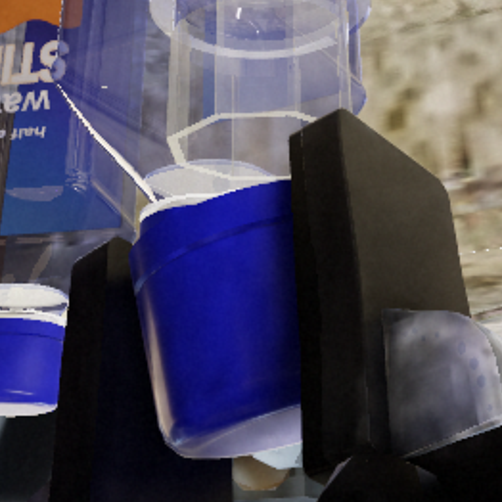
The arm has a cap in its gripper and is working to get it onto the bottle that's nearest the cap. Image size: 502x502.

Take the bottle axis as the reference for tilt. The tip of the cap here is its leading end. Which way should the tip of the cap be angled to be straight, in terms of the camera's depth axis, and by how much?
Toward the camera, 2°
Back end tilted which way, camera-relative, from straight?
Toward the camera.
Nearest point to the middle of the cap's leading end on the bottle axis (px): [262, 244]
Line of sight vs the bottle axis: 69°
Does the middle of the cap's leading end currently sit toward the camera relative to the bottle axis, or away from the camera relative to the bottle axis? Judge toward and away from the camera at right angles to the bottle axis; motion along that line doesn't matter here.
Toward
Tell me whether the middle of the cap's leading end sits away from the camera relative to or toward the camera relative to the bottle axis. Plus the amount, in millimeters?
5.2 mm toward
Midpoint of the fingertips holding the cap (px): [257, 222]
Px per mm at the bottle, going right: 7.4
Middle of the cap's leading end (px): [256, 232]
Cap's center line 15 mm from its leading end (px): [285, 356]
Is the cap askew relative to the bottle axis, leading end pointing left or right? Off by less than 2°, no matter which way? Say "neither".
Left
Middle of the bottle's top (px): [261, 148]
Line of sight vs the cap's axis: 72°
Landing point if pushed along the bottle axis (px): [255, 133]
